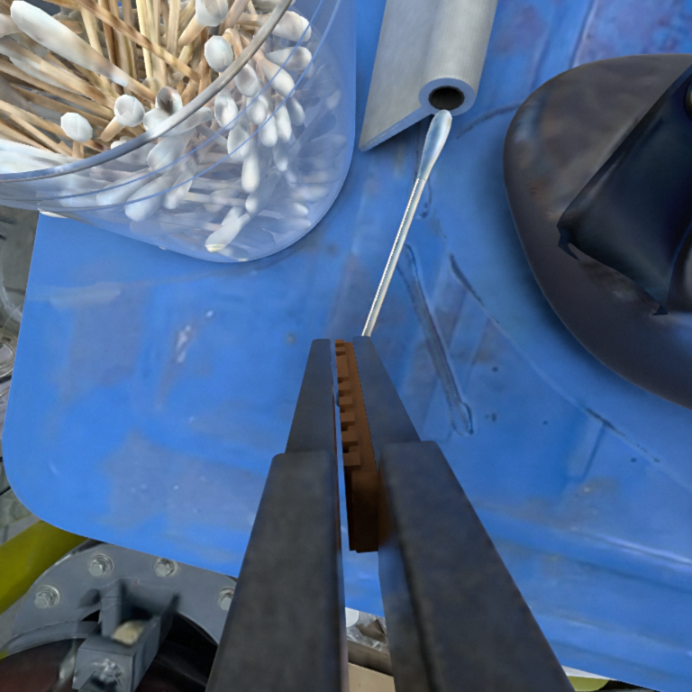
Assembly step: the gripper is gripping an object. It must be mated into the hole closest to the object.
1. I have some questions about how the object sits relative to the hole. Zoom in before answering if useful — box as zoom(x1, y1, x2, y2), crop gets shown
zoom(290, 0, 560, 270)
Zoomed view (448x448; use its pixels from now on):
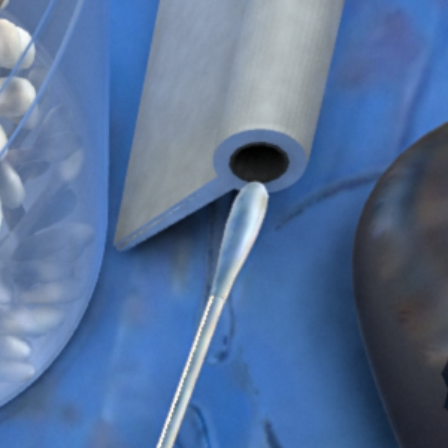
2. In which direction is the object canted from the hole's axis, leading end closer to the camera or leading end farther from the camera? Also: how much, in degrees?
0 degrees
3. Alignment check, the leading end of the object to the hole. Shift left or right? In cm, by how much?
0.05 cm left
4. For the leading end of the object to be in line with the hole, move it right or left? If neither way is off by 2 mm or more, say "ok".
ok
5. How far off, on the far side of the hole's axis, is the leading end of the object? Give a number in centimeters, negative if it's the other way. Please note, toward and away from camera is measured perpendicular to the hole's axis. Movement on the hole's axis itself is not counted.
-0.48
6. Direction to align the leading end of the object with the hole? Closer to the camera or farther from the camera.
farther
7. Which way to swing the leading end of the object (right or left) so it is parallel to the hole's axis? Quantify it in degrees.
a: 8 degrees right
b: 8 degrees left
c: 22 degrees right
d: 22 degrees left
b
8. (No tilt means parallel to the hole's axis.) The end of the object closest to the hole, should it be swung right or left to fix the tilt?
It should be swung left.
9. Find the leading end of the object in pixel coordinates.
[257, 185]
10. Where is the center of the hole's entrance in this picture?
[258, 163]
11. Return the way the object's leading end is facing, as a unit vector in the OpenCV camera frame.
[0.32, -0.94, -0.13]
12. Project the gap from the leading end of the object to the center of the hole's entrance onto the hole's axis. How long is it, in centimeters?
0.59 cm
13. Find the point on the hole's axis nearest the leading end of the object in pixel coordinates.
[249, 207]
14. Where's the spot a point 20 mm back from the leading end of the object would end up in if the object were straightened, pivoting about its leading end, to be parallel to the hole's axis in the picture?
[223, 340]
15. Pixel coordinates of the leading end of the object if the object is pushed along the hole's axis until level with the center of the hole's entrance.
[267, 138]
